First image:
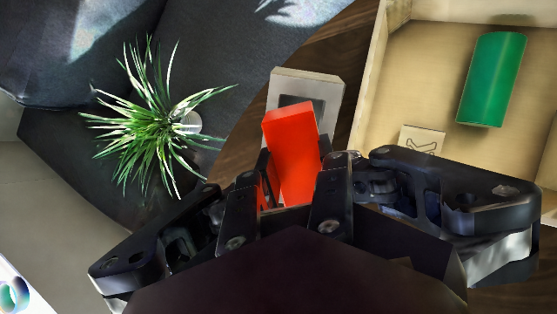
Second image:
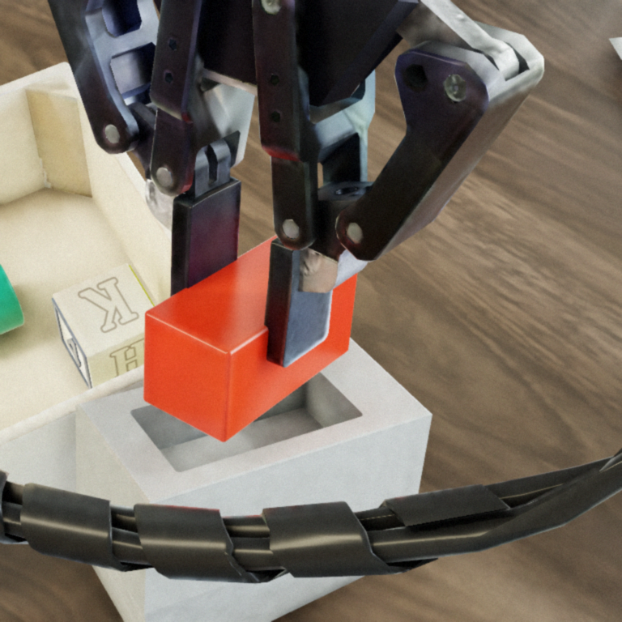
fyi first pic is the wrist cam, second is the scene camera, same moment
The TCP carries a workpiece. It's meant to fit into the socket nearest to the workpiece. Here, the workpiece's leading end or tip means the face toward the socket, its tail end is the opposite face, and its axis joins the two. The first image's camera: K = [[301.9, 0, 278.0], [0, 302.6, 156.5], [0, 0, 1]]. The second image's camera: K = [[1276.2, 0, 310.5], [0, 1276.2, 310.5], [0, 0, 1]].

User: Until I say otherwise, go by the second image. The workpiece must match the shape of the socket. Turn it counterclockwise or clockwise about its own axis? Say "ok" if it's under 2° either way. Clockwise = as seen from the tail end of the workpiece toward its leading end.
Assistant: Clockwise
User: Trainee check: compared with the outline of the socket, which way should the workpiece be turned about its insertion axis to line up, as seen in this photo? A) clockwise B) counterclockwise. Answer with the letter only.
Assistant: A
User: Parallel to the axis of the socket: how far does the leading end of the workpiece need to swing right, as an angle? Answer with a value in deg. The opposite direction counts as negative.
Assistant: 0
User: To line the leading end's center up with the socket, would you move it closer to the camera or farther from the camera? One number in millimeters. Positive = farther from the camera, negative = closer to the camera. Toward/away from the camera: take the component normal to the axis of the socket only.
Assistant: -3.5
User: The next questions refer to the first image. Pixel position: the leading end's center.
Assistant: x=299, y=149
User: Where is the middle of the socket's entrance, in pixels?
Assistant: x=295, y=141
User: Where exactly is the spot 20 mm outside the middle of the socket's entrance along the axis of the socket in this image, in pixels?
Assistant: x=294, y=151
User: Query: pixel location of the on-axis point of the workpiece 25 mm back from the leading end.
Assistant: x=298, y=164
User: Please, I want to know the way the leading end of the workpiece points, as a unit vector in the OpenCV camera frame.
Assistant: [0.08, -0.36, 0.93]
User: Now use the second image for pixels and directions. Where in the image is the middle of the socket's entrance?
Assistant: x=247, y=413
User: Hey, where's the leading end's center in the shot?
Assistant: x=249, y=376
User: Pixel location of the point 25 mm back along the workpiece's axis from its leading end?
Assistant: x=255, y=303
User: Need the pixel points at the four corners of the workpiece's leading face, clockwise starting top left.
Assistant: x=141, y=401, x=272, y=315, x=349, y=352, x=223, y=446
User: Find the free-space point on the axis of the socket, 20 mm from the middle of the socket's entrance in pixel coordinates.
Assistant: x=252, y=356
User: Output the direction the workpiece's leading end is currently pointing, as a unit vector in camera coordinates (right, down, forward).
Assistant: [-0.09, 0.84, 0.54]
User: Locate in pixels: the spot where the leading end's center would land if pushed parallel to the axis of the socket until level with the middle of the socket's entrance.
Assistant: x=247, y=406
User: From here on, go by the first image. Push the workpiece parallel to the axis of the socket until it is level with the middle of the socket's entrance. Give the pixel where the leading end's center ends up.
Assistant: x=299, y=144
